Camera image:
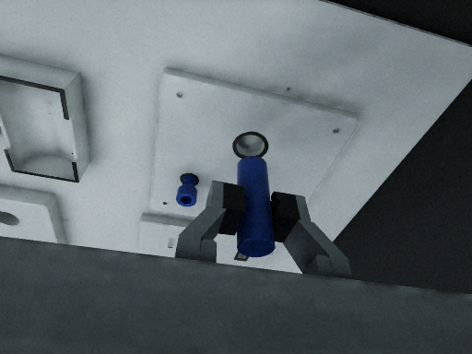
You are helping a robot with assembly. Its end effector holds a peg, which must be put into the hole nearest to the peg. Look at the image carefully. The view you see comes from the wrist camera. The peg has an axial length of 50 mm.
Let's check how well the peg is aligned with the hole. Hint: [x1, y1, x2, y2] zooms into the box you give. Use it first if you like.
[140, 50, 350, 260]
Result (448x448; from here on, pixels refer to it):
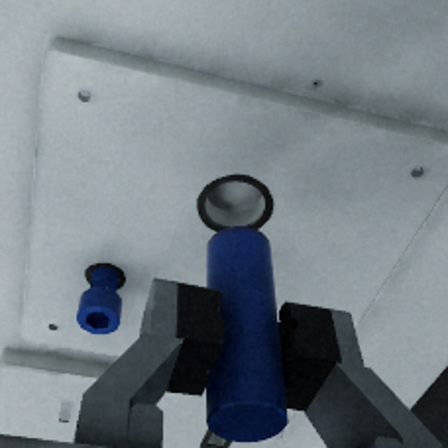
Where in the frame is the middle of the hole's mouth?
(235, 206)
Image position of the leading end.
(238, 248)
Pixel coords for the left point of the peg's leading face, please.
(206, 249)
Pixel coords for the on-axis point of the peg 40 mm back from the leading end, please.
(244, 383)
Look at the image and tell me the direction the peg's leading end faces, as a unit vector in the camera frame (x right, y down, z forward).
[0.00, -0.73, 0.68]
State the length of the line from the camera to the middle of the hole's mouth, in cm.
18.1 cm
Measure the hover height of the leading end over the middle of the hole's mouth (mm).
23 mm
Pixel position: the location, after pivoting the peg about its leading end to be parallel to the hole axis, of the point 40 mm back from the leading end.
(244, 377)
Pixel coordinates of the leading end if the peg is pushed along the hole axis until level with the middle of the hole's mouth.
(235, 192)
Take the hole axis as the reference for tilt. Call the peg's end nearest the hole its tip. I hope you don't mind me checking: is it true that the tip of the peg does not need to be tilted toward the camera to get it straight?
Yes
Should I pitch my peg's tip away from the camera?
Yes.
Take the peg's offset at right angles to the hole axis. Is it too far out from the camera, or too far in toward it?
Too far in toward the camera, 5 mm.
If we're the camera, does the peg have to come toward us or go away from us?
away from us
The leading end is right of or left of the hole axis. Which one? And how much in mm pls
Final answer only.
0 mm
